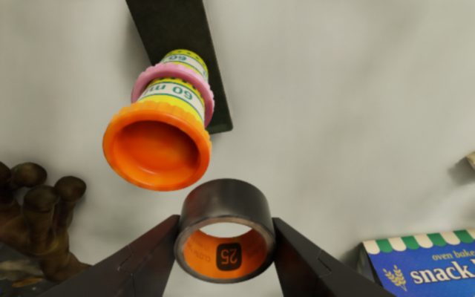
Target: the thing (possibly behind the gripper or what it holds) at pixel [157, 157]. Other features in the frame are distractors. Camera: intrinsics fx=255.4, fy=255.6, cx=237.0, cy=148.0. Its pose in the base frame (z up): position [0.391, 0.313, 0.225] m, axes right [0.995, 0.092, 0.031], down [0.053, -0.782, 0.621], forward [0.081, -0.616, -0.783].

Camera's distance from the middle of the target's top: 12.8 cm
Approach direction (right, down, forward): [-0.03, -0.62, 0.78]
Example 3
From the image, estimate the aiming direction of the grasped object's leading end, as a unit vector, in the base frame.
[0.02, -0.16, -0.99]
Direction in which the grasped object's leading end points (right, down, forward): [-0.02, -0.49, 0.87]
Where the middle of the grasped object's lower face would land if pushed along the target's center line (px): (225, 200)
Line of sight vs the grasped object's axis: 43°
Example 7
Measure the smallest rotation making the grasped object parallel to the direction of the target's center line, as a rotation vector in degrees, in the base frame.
[9, 1, 0]
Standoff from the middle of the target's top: 8.2 mm
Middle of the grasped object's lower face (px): (225, 212)
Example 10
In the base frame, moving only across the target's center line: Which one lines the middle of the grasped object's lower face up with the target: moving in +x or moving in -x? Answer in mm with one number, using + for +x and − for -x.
-34.6
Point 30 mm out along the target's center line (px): (140, 207)
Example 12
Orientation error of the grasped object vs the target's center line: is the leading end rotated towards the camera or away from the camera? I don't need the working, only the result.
Away
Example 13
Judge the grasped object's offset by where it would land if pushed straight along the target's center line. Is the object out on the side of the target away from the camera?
Yes
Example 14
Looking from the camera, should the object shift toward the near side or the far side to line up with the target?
Near side
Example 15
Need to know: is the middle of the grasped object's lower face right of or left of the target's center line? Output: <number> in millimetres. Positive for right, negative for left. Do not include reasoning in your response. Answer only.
37.7
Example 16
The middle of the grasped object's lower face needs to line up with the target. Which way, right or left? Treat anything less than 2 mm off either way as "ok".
Left
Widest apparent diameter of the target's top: 110 px
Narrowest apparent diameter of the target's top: 78 px
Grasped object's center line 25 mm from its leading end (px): (224, 252)
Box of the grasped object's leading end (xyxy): [181, 177, 269, 242]
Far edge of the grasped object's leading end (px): (218, 242)
